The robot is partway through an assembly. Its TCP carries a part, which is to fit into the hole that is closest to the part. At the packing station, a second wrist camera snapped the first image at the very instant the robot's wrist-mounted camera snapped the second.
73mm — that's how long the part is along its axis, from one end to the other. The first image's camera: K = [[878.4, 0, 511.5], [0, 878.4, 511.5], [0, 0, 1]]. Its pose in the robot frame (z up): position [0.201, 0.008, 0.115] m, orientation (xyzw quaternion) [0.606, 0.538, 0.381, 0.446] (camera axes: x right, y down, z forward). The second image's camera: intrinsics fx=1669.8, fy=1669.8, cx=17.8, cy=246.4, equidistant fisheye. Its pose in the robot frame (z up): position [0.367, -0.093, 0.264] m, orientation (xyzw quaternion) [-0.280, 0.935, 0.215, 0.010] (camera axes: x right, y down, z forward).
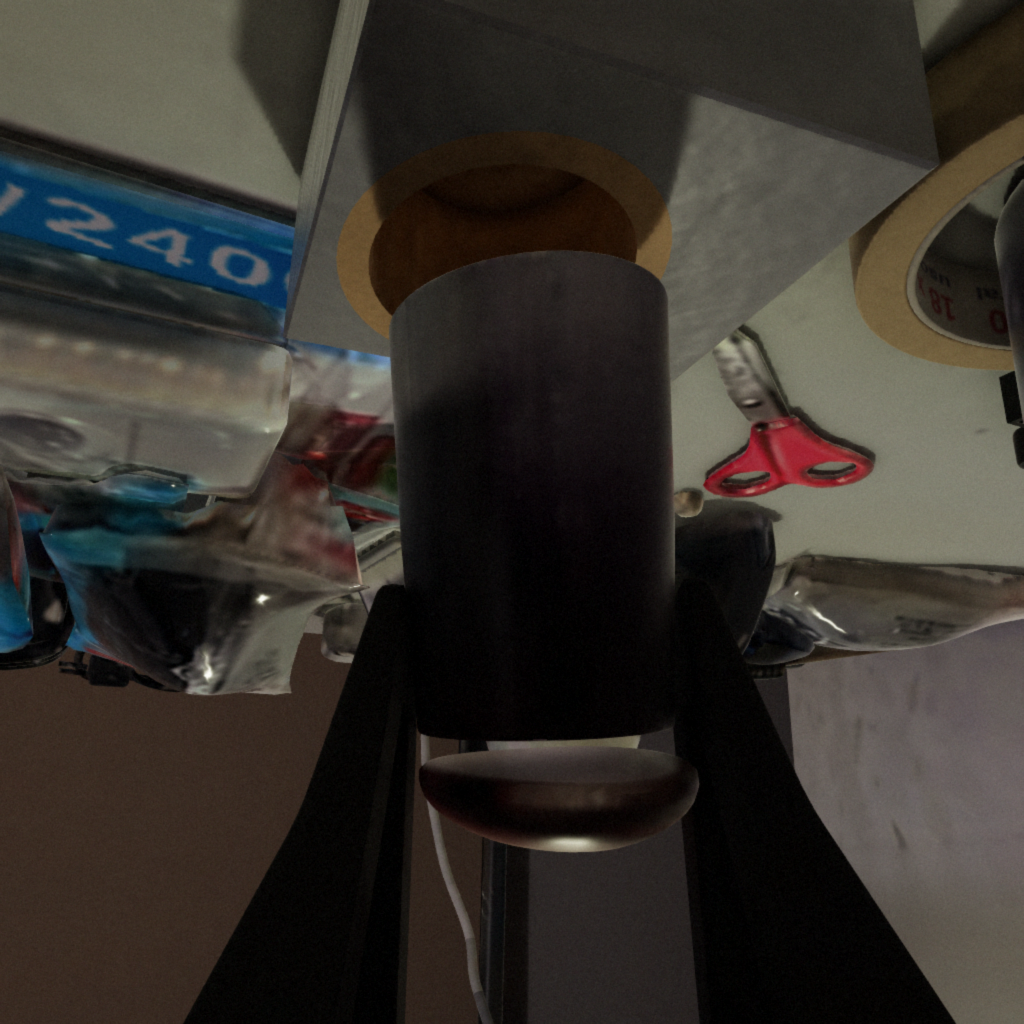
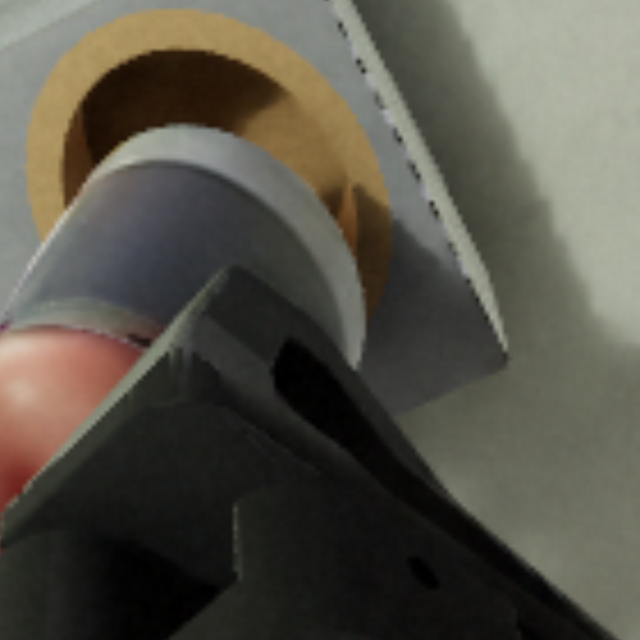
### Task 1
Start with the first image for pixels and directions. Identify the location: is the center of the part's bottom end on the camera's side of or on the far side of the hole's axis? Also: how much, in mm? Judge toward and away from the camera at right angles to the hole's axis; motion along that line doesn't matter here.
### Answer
5.9 mm to the camera's side

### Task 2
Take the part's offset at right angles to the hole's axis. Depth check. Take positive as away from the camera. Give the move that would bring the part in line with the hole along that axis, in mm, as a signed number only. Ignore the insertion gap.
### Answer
+5.9

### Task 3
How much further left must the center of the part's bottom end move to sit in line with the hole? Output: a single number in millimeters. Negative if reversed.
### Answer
3.9

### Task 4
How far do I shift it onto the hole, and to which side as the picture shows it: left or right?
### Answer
3.9 mm to the left

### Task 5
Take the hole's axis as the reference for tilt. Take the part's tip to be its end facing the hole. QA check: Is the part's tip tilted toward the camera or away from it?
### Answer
The tip is tilted 9° toward the camera.

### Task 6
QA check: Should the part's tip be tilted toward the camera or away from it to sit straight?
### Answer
The tip should be tilted 9° away from the camera.

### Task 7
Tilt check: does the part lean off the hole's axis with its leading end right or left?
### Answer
Left

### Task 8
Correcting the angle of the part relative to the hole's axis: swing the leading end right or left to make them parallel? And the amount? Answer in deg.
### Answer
3 degrees right
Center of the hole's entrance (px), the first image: (499, 272)
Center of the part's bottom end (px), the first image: (524, 325)
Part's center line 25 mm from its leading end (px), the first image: (531, 489)
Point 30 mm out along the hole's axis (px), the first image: (495, 445)
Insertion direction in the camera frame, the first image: [0.02, -0.95, 0.31]
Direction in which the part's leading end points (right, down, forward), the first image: [-0.04, -0.99, 0.16]
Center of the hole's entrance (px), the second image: (210, 207)
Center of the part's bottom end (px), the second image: (218, 286)
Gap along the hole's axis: 12.9 mm
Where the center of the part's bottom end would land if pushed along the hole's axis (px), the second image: (221, 250)
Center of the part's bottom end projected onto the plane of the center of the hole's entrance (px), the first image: (525, 250)

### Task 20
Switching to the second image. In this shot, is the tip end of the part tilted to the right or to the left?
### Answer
It's tilted to the right.

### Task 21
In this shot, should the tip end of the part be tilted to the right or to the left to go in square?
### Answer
It should be tilted to the left.
